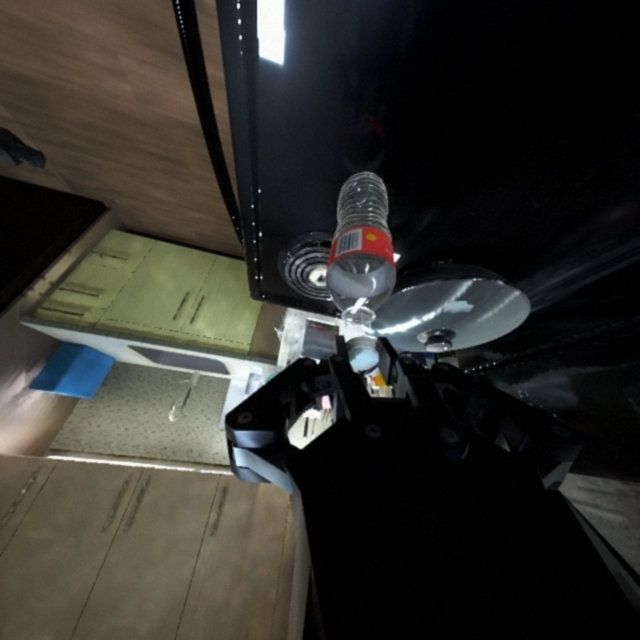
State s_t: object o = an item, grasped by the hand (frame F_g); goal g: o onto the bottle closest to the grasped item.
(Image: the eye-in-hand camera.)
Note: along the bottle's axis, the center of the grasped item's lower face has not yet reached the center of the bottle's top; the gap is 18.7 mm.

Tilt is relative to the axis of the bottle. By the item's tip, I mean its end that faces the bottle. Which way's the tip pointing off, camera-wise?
Away from the camera.

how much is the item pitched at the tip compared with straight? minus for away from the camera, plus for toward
-21°

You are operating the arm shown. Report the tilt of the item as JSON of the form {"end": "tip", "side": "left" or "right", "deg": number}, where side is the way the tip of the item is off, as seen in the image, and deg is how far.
{"end": "tip", "side": "left", "deg": 8}

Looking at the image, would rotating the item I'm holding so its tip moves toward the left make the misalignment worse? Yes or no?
Yes
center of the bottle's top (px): [357, 326]
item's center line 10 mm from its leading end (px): [361, 358]
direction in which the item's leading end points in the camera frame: [0.02, -0.63, 0.78]
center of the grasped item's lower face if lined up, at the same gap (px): [357, 347]
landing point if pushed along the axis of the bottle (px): [360, 328]
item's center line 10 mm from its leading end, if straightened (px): [359, 360]
